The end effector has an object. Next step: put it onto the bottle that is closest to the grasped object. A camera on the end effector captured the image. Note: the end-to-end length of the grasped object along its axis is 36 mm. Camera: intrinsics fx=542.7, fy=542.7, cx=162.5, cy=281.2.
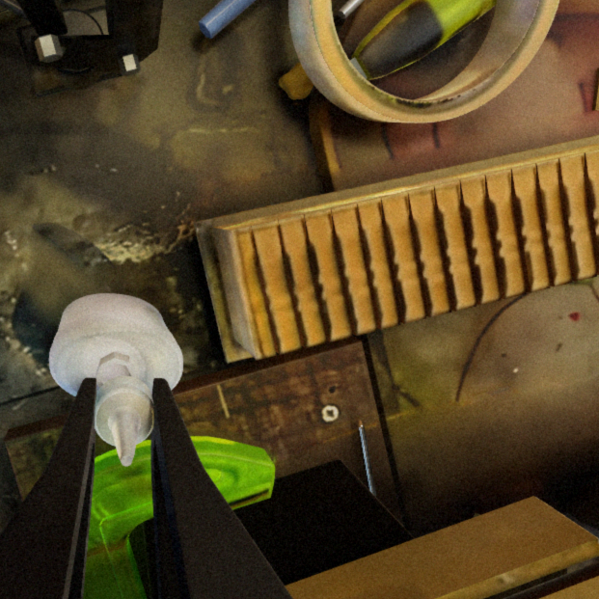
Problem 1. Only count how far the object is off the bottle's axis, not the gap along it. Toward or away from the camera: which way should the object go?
Toward the camera
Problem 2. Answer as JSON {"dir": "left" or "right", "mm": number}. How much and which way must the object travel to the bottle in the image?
{"dir": "left", "mm": 1.7}
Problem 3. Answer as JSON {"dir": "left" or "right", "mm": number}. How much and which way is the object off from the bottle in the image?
{"dir": "right", "mm": 1.7}
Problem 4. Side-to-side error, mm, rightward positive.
1.7 mm
